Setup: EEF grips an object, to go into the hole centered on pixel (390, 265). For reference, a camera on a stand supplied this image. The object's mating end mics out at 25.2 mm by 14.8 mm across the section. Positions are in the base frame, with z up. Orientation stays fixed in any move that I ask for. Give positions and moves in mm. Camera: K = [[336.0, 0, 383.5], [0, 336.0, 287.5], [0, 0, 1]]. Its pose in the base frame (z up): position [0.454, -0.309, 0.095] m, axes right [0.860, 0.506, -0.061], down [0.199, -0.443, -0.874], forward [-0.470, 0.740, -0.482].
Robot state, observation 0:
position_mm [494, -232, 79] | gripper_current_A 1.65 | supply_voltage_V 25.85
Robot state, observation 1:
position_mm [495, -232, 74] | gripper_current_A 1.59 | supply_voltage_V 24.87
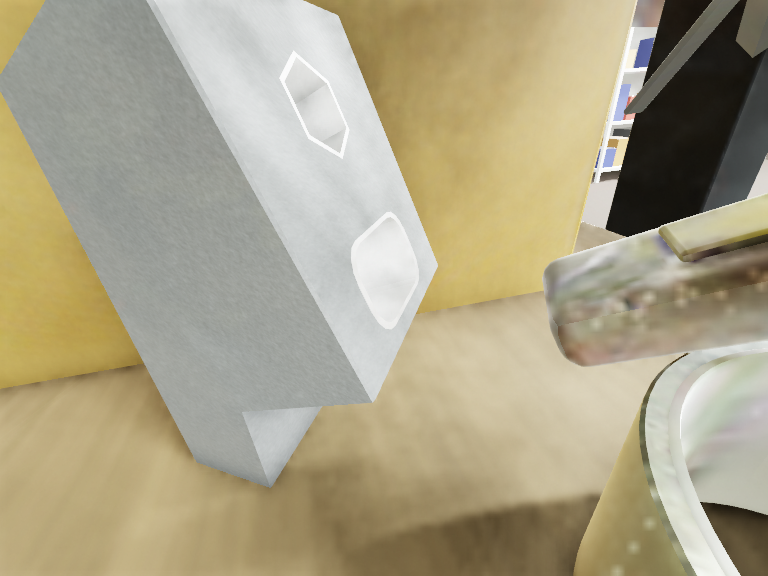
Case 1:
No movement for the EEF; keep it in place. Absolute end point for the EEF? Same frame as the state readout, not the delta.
[495, -232, 74]

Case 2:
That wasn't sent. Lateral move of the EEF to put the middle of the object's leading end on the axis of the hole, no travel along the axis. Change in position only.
[-8, 0, 19]

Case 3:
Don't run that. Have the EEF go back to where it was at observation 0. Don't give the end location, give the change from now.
[-1, 0, 5]
